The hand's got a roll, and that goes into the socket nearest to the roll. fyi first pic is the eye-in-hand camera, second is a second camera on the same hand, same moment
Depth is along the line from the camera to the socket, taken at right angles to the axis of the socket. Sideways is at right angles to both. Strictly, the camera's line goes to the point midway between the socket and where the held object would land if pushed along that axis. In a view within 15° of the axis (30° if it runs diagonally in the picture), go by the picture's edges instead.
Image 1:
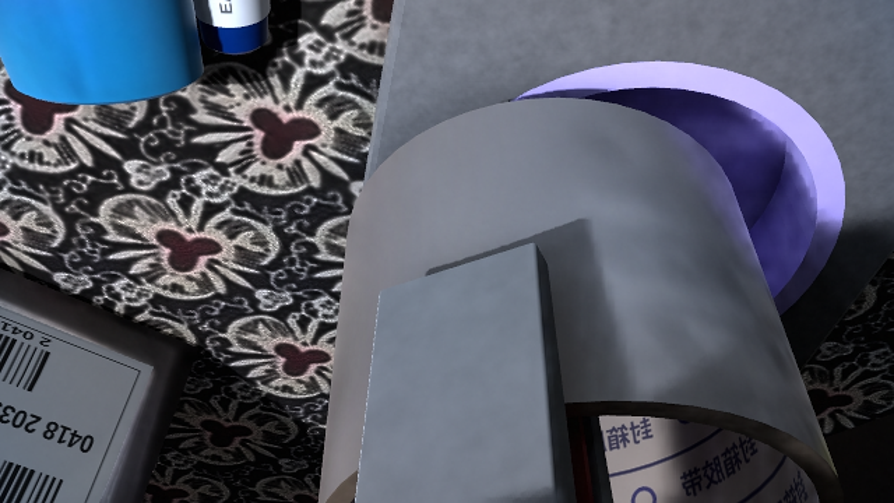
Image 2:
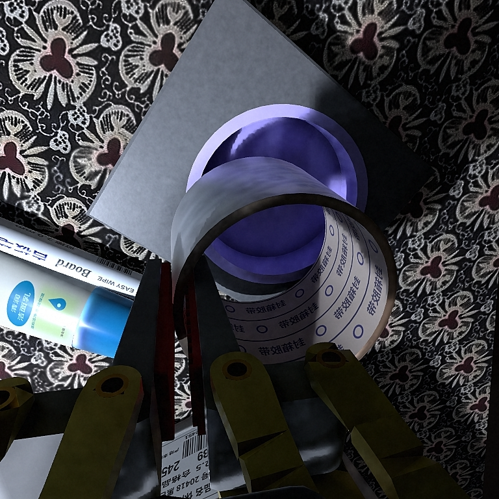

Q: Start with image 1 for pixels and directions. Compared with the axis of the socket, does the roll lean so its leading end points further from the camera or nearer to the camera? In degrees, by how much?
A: 4 deg nearer
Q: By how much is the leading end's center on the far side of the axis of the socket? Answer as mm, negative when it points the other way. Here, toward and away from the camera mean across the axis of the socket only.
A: -10.1
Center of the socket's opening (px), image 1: [624, 245]
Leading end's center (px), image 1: [541, 252]
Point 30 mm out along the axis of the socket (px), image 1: [647, 353]
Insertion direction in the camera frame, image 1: [0.00, -0.69, 0.73]
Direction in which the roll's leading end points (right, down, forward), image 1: [-0.01, -0.74, 0.68]
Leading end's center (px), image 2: [254, 238]
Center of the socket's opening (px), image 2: [279, 202]
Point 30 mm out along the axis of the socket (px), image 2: [292, 223]
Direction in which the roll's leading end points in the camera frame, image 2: [-0.19, -0.41, 0.89]
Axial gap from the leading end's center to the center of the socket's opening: 8.4 mm
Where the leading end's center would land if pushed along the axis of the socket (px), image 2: [251, 231]
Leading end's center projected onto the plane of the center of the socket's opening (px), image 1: [538, 225]
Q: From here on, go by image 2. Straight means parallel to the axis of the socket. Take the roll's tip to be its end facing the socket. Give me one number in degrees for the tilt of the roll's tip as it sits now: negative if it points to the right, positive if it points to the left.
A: +3°
